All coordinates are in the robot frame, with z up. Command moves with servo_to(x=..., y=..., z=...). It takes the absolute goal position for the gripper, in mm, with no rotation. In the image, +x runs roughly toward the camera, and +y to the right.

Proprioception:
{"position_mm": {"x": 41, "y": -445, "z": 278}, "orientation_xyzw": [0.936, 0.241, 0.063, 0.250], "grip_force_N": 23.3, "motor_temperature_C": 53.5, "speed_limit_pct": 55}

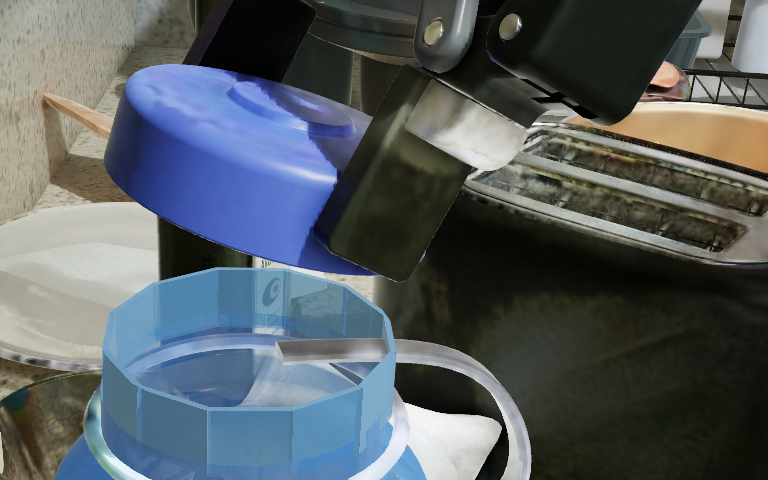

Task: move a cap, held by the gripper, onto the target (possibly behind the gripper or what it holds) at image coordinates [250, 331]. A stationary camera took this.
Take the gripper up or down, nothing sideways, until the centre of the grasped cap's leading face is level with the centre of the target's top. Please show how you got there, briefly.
Now at {"x": 41, "y": -445, "z": 278}
Move by {"x": 0, "y": 0, "z": -33}
x: 41 + 0 = 41
y: -445 + 0 = -445
z: 278 - 33 = 245
Answer: servo_to(x=41, y=-445, z=245)
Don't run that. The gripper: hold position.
servo_to(x=41, y=-445, z=278)
